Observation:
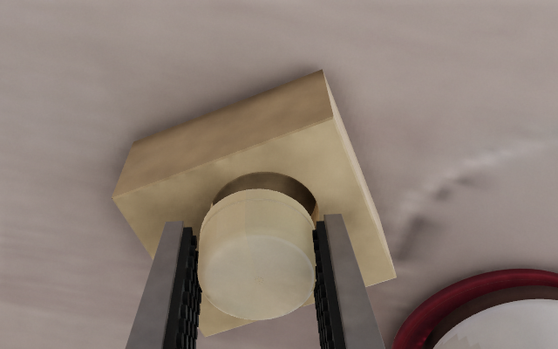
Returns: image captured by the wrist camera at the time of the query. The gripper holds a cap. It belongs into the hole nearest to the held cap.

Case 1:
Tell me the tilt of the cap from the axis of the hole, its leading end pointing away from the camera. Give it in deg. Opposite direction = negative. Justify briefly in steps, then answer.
Leading end at (258, 235)
10 mm back along its center line: (258, 260)
If it were straight, that would be at (257, 260)
The difference has a component of 0.1 px further from the camera
At about 3.13 px/mm, that's 0.1 / 3.13 = 0.0 mm
Its back end leans asin(0.0 / 10) = 0° that way
=> 0
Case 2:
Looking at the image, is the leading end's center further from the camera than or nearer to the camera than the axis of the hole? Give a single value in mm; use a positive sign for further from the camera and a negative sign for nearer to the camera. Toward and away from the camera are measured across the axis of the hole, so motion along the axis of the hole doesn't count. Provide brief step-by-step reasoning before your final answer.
Leading end at (258, 235), hole at (264, 218)
Gap along the axis ≈ 11.0 mm
Pushed straight in, it lands at (258, 211)
Its miss has a component of 7.3 px nearer to the camera
Scale that way ≈ 2.92 px/mm
Offset = 7.3 / 2.92 = 2.5 mm
=> -2.5
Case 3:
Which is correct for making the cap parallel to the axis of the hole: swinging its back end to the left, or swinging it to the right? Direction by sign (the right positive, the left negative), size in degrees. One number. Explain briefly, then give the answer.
Leading end at (258, 235)
10 mm back along its center line: (258, 260)
If it were straight, that would be at (257, 260)
The difference has a component of 0.2 px to the right
At about 4.03 px/mm, that's 0.2 / 4.03 = 0.0 mm
Its back end leans asin(0.0 / 10) = 0° that way
=> 0
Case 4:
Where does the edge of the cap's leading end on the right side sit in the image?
(315, 235)
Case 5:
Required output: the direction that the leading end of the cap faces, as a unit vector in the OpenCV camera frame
[-0.03, -0.52, 0.85]
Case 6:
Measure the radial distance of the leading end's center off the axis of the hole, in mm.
3.0 mm
